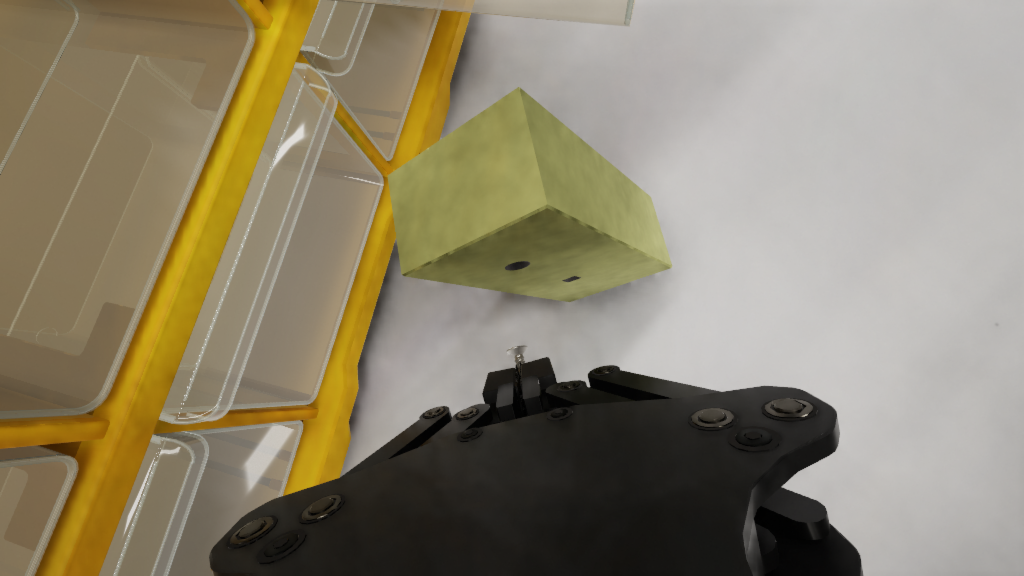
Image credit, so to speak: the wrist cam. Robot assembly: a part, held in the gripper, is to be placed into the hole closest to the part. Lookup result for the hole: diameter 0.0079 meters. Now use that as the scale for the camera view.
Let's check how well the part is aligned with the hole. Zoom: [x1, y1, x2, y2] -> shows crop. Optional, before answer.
[430, 240, 580, 390]
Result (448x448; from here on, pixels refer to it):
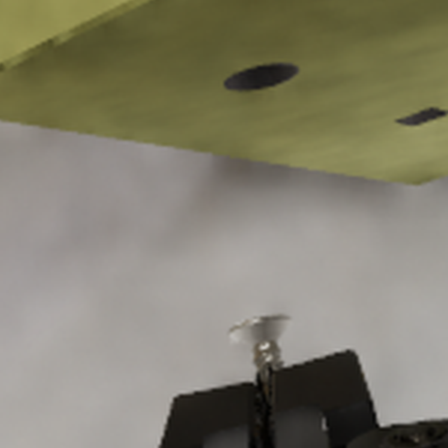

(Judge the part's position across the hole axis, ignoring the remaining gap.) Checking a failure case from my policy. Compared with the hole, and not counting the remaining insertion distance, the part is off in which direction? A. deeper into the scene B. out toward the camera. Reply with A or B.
B

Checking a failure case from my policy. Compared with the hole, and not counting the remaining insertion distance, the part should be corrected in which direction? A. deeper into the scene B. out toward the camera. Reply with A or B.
A

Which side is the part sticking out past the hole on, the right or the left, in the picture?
left

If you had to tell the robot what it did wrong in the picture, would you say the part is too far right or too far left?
I'd say it's too far left.

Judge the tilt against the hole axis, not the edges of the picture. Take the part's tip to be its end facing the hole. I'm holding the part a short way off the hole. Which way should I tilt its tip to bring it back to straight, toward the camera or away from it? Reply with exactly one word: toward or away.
toward

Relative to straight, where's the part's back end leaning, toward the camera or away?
It's leaning toward the camera.
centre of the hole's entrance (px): [261, 77]
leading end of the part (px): [260, 324]
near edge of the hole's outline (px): [260, 66]
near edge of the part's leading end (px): [257, 317]
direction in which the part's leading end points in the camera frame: [-0.21, -0.91, 0.35]
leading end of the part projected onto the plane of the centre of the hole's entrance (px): [210, 80]
